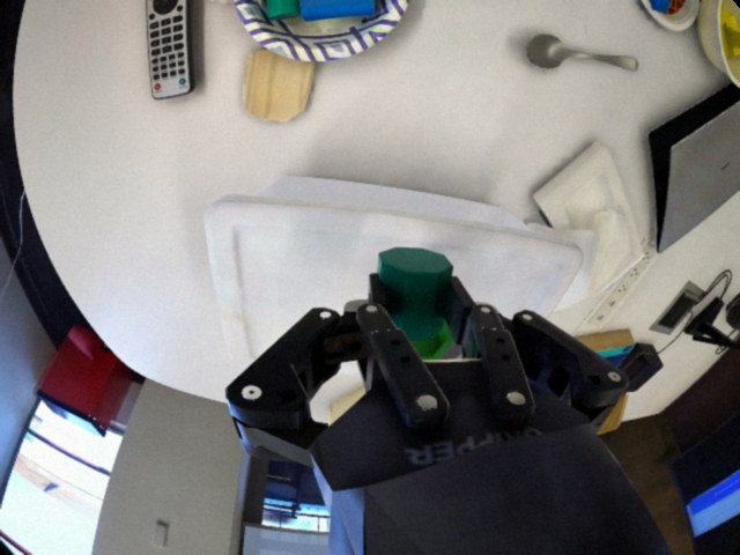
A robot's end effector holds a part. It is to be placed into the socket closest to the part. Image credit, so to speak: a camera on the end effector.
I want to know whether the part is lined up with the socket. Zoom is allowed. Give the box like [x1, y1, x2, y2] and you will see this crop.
[320, 230, 500, 410]
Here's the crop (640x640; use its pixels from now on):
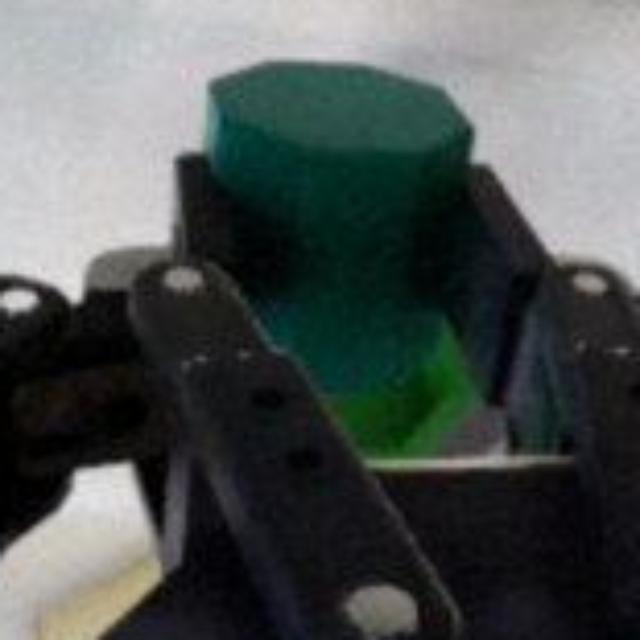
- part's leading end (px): [313, 330]
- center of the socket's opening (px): [332, 362]
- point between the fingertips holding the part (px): [326, 209]
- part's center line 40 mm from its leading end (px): [340, 100]
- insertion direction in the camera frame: [0.03, 0.78, 0.63]
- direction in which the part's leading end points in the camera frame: [-0.05, 0.91, 0.41]
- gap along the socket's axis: 14.6 mm
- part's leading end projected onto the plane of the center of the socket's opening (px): [308, 387]

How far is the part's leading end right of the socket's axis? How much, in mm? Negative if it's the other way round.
-3.6

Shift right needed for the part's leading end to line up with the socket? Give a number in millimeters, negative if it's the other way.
3.6

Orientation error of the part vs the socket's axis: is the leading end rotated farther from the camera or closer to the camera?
closer

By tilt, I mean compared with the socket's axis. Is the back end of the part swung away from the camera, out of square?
Yes

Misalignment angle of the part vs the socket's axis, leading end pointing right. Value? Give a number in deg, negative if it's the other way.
-1.6

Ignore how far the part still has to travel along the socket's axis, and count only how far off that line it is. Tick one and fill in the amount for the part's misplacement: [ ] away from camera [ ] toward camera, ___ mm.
Toward camera, 6.1 mm

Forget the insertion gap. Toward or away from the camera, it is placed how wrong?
Too much toward the camera
